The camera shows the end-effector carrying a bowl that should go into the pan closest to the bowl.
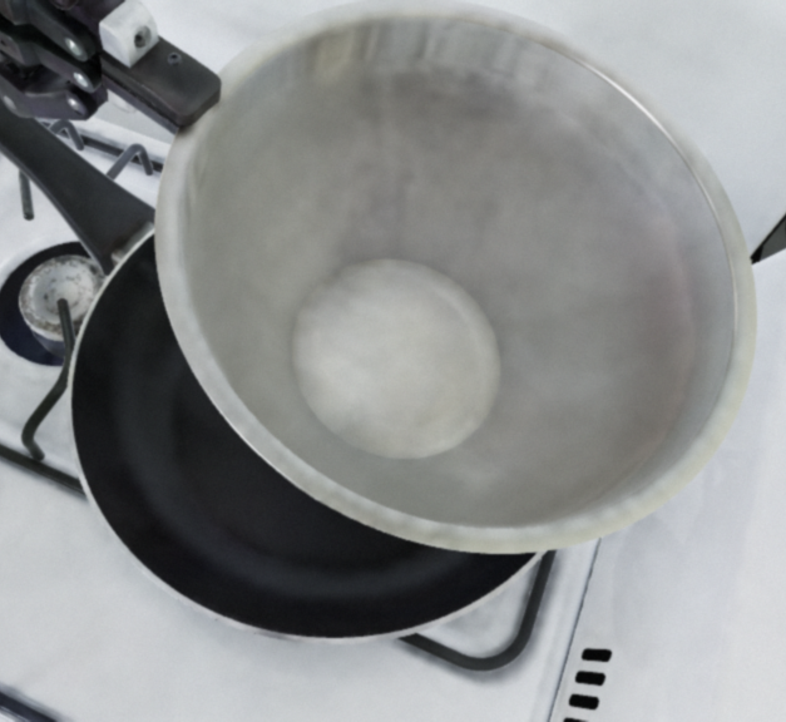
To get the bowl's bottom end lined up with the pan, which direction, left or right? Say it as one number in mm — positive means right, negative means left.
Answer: -29.7
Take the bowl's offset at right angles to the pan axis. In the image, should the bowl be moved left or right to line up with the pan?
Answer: Left
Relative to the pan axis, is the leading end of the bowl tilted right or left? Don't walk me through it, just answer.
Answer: Left
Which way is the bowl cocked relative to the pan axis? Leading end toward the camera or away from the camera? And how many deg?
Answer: 6.7 degrees away
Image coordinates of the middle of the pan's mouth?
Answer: [337, 364]
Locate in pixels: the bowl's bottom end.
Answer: [398, 354]
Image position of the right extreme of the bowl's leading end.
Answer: [503, 370]
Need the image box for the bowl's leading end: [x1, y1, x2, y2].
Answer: [288, 256, 503, 462]
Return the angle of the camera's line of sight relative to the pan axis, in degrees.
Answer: 28.3
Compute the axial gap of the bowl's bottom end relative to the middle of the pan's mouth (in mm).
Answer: 12.9
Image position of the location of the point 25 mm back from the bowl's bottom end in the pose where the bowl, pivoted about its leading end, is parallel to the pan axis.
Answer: [402, 327]
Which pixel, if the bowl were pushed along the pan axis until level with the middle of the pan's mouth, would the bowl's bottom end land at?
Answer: [396, 366]
